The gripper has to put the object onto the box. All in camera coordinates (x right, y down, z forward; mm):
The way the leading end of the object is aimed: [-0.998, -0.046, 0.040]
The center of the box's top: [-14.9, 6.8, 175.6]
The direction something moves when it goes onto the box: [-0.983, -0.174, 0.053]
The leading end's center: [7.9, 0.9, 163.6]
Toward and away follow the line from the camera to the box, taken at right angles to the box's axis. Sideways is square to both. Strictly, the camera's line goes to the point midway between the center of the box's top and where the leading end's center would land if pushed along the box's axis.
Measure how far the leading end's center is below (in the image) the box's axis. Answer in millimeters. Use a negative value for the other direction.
-9.4
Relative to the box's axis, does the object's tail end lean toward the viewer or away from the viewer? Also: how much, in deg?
1° away
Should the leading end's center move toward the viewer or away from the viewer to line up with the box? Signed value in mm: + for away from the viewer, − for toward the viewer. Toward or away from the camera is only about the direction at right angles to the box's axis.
11.0
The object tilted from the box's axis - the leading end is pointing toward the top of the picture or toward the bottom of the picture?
Down
